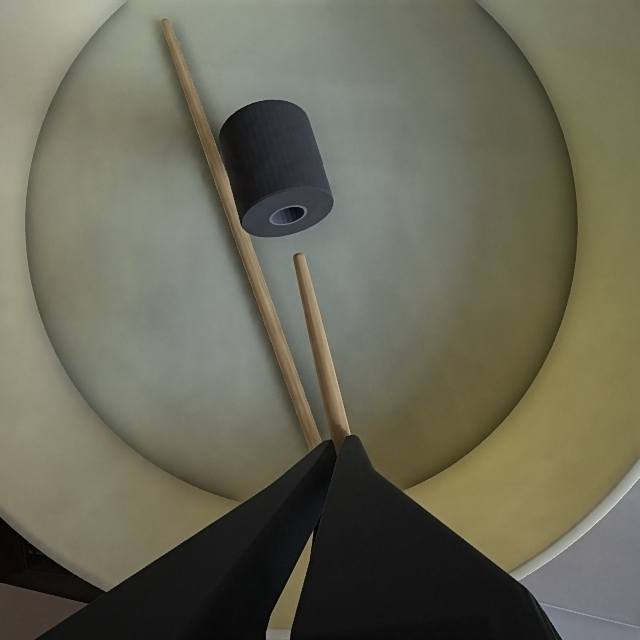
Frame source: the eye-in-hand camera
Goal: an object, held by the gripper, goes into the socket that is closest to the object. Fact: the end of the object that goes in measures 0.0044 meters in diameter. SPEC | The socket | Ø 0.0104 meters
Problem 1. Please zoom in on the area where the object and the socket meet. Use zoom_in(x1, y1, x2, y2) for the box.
zoom_in(200, 160, 380, 340)
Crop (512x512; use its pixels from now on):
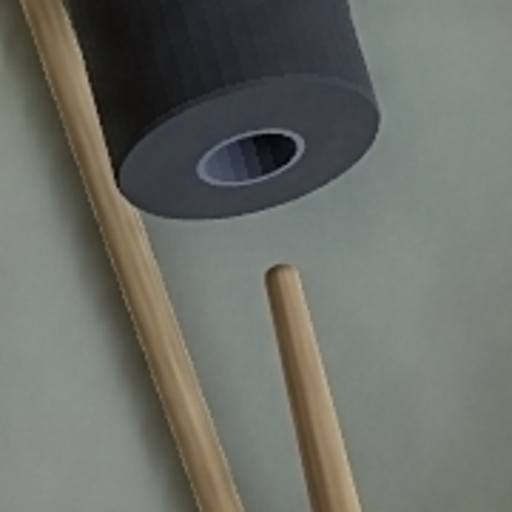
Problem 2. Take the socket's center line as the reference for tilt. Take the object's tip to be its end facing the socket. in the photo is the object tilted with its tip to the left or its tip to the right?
right
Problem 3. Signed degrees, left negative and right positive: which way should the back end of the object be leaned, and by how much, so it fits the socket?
+3°
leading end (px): x=278, y=265
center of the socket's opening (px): x=251, y=158
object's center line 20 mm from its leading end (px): x=320, y=445
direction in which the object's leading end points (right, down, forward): [-0.23, -0.97, 0.09]
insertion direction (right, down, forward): [-0.27, -0.95, 0.15]
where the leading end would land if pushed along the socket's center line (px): x=248, y=159
